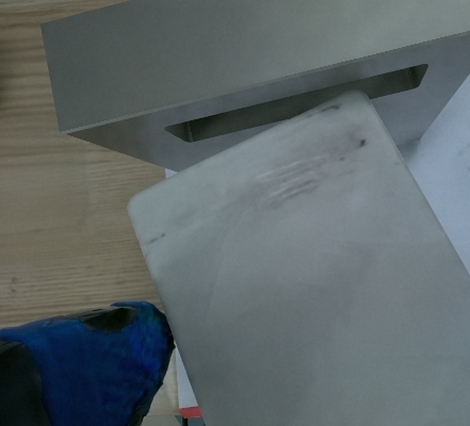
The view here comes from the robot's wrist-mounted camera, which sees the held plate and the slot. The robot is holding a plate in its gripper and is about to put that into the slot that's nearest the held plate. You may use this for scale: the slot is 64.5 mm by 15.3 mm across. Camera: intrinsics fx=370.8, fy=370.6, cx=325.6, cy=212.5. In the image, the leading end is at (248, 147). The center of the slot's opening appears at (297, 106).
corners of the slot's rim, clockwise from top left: (160, 127), (430, 61), (418, 87), (188, 143)
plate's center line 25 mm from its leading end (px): (290, 237)
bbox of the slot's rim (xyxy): [160, 61, 430, 143]
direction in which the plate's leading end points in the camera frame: [-0.43, -0.87, 0.22]
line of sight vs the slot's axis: 70°
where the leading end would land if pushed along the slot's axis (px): (242, 117)
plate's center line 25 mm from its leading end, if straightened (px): (269, 246)
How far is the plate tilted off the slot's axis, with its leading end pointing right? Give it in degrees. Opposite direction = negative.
-13
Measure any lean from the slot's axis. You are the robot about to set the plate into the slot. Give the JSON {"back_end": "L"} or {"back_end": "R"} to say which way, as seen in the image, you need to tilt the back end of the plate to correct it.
{"back_end": "L"}
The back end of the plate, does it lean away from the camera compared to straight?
No
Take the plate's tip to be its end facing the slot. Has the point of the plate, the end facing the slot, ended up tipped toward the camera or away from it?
Away from it
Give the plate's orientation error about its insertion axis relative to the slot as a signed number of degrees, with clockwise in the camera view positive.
3°
